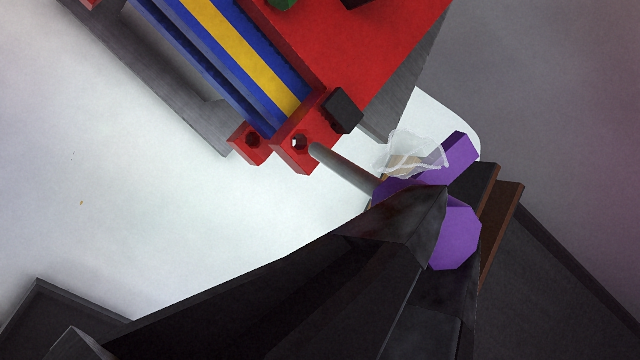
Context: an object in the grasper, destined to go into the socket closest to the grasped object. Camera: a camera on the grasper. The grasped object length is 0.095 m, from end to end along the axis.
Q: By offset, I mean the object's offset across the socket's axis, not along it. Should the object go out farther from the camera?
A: Yes

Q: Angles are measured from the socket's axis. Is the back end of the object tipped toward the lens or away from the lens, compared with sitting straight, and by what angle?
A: Toward the lens, 7°

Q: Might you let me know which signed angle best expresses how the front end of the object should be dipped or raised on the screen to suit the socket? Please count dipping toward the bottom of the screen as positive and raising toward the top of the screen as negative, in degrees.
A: +11°

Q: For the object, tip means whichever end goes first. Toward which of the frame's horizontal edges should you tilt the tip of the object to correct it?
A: Toward the bottom edge

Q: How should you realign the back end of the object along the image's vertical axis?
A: Tilt it up

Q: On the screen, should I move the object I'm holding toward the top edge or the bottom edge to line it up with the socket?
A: top

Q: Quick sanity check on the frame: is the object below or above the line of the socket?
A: Below

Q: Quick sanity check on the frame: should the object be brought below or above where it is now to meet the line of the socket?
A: Above
